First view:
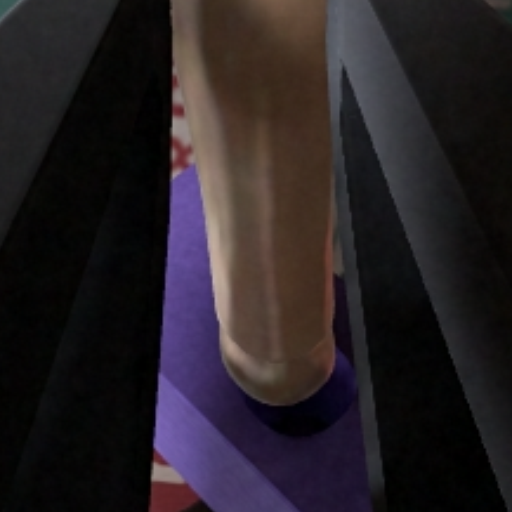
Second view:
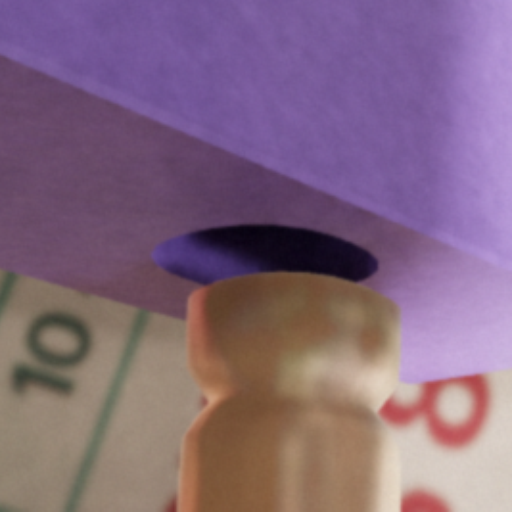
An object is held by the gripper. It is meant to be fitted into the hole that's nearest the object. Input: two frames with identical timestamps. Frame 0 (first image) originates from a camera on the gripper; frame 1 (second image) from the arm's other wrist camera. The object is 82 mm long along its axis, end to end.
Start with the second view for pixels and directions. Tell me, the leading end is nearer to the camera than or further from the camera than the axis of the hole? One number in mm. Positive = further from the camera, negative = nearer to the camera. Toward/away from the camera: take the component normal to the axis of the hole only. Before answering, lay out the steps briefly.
The second view: leading end at (295, 300), hole at (265, 262)
The first view: leading end at (277, 354), hole at (295, 379)
Let g be the gap along the axis, d the offset away from the second view's camera, and s the offset to the right in the second view
s ≈ 2.1 mm
In the second view it looks 2.6 mm out along the axis: 0.95 g + 0.3 d = 2.6
In the first view it looks 3.2 mm out along the axis: 0.52 g + 0.86 d + 0.02 s = 3.2
Solving: g = 1.9 mm, d = 2.5 mm
Answer: 2.5
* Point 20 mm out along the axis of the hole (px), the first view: (286, 286)
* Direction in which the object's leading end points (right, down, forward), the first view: [0.07, 0.76, 0.64]
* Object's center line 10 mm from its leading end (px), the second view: (291, 446)
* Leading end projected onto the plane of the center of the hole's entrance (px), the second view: (295, 273)
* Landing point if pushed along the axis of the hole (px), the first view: (278, 362)
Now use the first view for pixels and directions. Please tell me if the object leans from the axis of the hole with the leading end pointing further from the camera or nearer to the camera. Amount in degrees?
0 deg
